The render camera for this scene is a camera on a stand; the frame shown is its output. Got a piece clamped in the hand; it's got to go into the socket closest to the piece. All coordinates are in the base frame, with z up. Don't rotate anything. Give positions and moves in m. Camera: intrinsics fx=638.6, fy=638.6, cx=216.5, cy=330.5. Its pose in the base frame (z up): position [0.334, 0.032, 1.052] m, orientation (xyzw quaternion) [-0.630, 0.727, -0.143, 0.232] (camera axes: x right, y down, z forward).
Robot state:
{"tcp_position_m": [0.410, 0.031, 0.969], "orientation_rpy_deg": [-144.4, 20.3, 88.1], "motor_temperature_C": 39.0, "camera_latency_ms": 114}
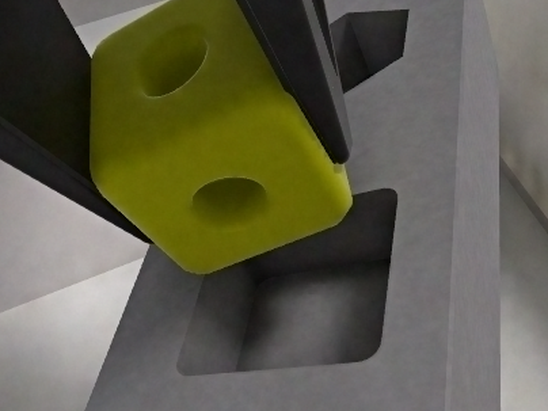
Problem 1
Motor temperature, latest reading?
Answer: 39.0 C
